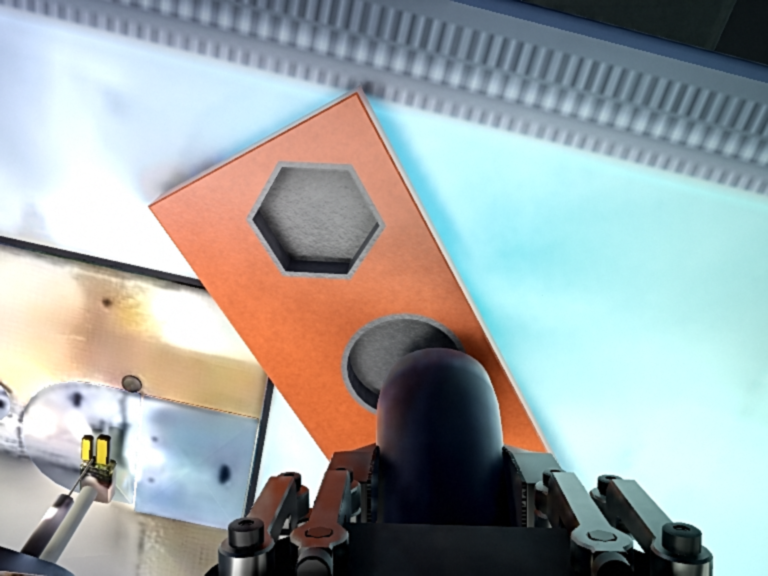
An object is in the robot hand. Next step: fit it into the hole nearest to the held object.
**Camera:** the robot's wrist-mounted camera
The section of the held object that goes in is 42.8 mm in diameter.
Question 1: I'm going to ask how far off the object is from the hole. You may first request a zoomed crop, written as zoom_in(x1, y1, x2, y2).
zoom_in(310, 210, 630, 530)
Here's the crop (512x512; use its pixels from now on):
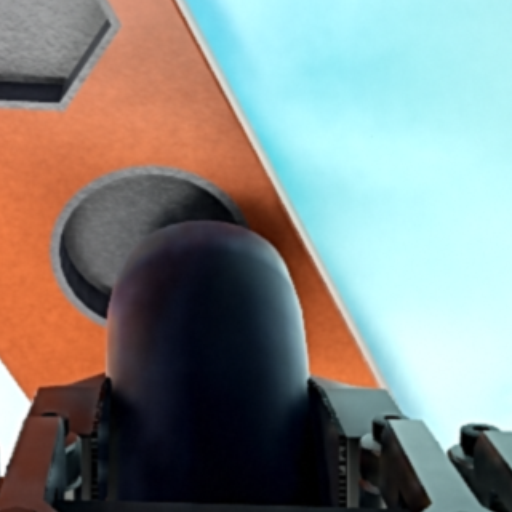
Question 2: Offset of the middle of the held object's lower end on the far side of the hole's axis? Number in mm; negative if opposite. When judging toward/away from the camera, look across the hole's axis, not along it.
6
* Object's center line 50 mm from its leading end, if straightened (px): (209, 431)
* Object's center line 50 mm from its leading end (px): (210, 458)
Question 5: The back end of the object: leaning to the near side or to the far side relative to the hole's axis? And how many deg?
Far side, 9°
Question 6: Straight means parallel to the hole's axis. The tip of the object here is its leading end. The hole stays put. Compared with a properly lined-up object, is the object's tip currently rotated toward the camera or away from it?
The tip is rotated 9° toward the camera.
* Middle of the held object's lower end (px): (202, 282)
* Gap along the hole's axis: 3 mm
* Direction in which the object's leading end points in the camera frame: [0.03, -0.57, 0.82]
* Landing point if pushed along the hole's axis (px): (201, 276)
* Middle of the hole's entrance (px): (151, 255)
